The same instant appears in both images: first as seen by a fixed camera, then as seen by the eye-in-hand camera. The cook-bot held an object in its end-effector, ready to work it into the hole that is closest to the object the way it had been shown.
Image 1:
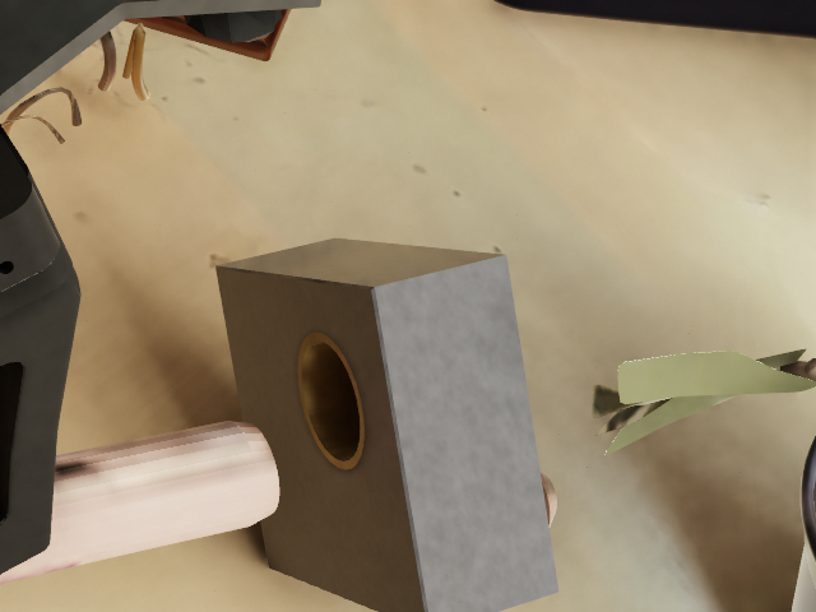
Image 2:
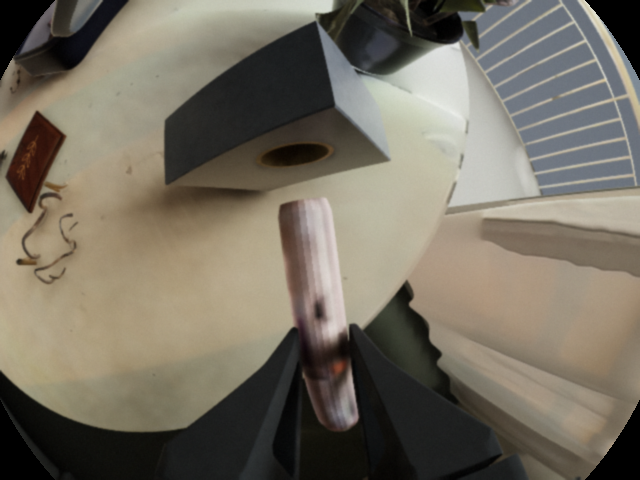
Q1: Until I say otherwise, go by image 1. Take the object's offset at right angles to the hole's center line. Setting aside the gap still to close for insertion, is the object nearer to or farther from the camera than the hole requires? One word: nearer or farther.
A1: farther
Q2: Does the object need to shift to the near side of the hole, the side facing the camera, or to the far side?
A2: near
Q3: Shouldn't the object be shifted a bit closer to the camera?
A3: Yes
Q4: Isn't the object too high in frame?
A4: No
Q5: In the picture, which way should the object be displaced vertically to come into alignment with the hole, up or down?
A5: Up
